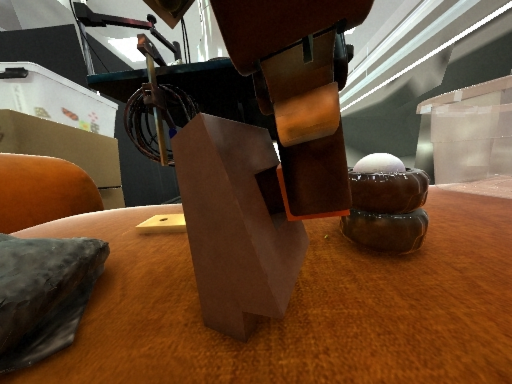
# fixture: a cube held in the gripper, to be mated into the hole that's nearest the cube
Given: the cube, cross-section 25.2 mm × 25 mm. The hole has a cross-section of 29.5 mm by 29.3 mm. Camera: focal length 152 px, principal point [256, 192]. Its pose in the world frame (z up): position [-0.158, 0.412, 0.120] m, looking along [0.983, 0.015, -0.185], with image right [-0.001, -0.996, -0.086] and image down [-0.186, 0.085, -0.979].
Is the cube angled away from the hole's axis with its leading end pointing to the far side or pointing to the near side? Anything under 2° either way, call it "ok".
near side
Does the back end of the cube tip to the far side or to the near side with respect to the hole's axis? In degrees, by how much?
13° to the far side
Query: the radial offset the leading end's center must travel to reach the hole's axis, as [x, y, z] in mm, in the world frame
[0.1, -0.7, -1.8]
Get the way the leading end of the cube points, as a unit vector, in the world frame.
[0.30, 0.95, -0.14]
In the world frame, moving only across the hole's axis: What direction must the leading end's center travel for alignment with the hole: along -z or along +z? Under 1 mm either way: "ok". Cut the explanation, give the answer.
-z
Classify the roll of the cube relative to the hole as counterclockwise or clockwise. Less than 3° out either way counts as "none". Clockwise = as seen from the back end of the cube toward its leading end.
counterclockwise
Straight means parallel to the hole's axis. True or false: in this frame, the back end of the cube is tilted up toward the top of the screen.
False
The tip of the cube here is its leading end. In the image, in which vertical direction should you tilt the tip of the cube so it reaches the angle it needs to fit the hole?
Down
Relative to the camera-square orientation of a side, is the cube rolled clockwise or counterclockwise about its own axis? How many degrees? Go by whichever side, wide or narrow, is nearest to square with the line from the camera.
18° counterclockwise
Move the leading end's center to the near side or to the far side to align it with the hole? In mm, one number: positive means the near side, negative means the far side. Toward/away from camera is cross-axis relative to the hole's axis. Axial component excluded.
-0.5
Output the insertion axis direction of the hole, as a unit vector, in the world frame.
[0.48, 0.82, -0.30]
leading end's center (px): [284, 187]
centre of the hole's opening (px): [276, 193]
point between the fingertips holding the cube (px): [315, 199]
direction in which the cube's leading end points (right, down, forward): [-0.93, 0.16, 0.33]
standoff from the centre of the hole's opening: 5.8 mm
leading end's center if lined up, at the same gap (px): [286, 190]
